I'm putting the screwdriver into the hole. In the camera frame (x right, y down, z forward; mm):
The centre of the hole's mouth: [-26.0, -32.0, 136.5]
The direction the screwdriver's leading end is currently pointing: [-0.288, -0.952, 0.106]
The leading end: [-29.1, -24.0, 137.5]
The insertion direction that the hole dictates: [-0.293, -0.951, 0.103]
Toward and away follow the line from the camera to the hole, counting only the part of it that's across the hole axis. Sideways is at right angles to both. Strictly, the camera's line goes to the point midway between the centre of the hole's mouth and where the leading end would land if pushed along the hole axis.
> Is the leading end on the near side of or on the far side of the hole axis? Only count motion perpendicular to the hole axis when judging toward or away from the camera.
Far side
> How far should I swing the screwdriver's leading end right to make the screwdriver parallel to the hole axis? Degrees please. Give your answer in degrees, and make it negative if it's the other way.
0
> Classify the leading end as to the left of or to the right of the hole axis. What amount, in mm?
Left, 5.0 mm
